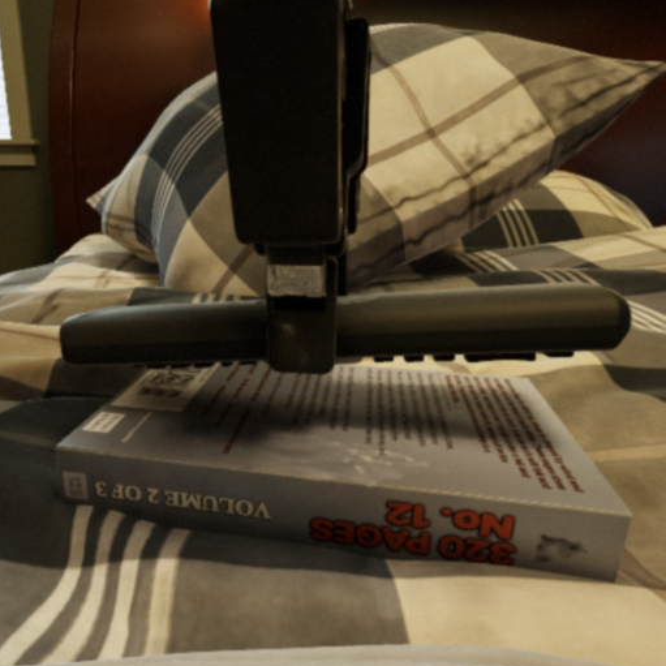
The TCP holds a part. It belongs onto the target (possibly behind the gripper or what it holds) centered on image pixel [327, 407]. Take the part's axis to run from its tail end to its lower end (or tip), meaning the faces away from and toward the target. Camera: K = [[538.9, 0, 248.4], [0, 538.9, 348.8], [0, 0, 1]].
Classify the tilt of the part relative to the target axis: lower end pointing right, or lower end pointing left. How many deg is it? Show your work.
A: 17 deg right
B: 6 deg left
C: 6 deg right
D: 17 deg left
Lower end at (333, 357)
10 mm back along its center line: (332, 330)
If it were straight, that would be at (334, 331)
The difference has a component of 2.8 px left
At about 2.74 px/mm, that's 2.8 / 2.74 = 1.0 mm
Its tail end leans asin(1.0 / 10) = 6° that way, so its lower end points right
So: C

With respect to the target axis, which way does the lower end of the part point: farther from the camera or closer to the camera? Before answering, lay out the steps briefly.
Lower end at (333, 357)
10 mm back along its center line: (332, 330)
If it were straight, that would be at (334, 331)
The difference has a component of 0.9 px farther from the camera
At about 0.73 px/mm, that's 0.9 / 0.73 = 1.2 mm
Its tail end leans asin(1.2 / 10) = 7° that way, so its lower end points closer to the camera
So: closer

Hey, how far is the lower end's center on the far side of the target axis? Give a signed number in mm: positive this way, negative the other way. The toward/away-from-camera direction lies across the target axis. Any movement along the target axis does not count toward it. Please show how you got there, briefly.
Lower end at (333, 357), target at (327, 407)
Gap along the axis ≈ 21.3 mm
Pushed straight on, it lands at (330, 409)
Its miss has a component of 2.3 px closer to the camera
Scale that way ≈ 1.04 px/mm
Offset = 2.3 / 1.04 = 2.2 mm
So: -2.2

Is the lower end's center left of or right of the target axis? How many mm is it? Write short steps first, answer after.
Lower end at (333, 357), target at (327, 407)
Gap along the axis ≈ 21.3 mm
Pushed straight on, it lands at (330, 409)
Its miss has a component of 3.2 px right
Scale that way ≈ 2.61 px/mm
Offset = 3.2 / 2.61 = 1.2 mm
So: right, 1.2 mm

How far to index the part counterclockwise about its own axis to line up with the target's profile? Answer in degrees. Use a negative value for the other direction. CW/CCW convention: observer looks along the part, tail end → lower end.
0

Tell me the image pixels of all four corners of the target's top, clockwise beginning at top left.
(53, 446), (166, 350), (528, 377), (636, 515)

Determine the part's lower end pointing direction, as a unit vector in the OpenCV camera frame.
[0.07, 0.98, 0.17]

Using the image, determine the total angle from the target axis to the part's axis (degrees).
9 deg
